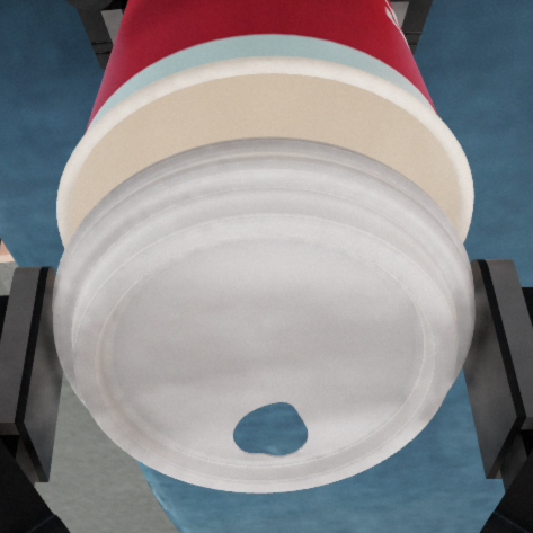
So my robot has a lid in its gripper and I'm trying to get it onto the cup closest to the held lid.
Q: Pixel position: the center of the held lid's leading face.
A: (261, 324)
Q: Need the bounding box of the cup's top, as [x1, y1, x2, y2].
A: [56, 63, 475, 351]
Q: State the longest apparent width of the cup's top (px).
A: 419 px
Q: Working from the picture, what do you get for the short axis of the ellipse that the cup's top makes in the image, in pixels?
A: 287 px
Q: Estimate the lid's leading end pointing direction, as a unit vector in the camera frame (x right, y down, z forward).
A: [0.01, -0.65, 0.76]
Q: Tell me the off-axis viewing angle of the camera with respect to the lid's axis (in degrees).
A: 41°
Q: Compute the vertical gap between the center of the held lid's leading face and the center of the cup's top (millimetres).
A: 10.6 mm
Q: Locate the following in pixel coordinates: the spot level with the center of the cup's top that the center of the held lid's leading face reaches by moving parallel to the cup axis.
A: (259, 283)
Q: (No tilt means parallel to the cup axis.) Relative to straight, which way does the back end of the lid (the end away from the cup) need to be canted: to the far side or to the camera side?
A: Far side
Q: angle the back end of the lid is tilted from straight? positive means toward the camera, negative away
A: +13°
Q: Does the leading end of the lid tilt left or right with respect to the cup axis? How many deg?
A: Left, 1°
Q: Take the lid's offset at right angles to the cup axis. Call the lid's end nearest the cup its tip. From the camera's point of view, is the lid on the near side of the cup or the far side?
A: The far side.
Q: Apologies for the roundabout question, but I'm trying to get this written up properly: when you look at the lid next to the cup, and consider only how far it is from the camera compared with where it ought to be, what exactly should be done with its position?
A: Move it closer to the camera
